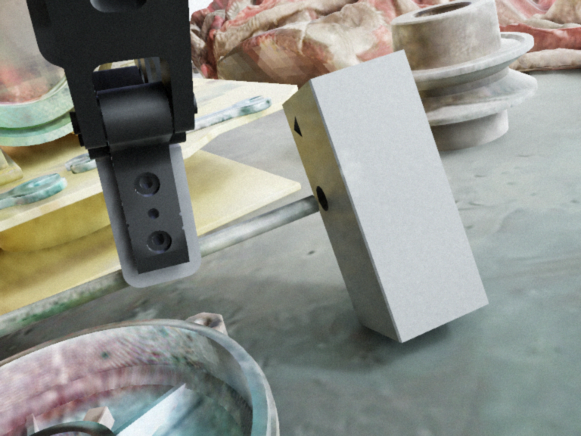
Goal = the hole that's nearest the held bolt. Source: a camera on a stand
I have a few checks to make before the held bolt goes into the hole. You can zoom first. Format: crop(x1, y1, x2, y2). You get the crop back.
crop(220, 130, 350, 260)
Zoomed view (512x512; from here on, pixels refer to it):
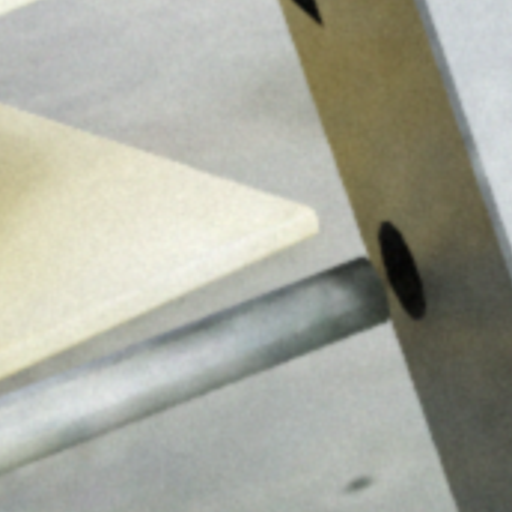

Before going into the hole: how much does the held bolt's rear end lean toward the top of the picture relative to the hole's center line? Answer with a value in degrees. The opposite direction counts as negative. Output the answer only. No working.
-1

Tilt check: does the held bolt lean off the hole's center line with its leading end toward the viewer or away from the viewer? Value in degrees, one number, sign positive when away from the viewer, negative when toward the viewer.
-1

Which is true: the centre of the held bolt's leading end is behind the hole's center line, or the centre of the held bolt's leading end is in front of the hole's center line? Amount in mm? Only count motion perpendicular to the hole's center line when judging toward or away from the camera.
3.0 mm behind
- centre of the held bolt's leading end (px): (374, 288)
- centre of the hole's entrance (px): (401, 271)
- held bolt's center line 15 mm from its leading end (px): (203, 355)
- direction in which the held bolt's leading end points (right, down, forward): [0.91, -0.36, 0.21]
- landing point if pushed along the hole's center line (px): (394, 281)
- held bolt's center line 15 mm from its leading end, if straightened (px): (203, 353)
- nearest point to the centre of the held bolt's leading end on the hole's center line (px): (381, 278)
